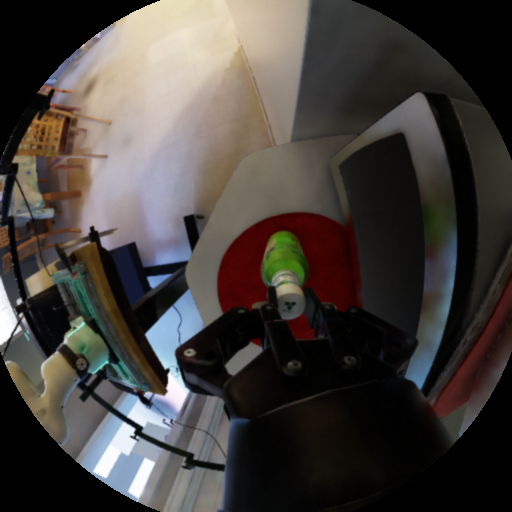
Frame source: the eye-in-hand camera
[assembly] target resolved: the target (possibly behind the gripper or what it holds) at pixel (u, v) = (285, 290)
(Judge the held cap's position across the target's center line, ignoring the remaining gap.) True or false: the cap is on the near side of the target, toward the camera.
True

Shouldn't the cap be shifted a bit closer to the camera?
No

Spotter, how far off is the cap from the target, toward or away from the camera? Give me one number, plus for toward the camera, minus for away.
+5 mm

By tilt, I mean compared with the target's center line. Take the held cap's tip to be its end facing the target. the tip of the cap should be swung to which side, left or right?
right
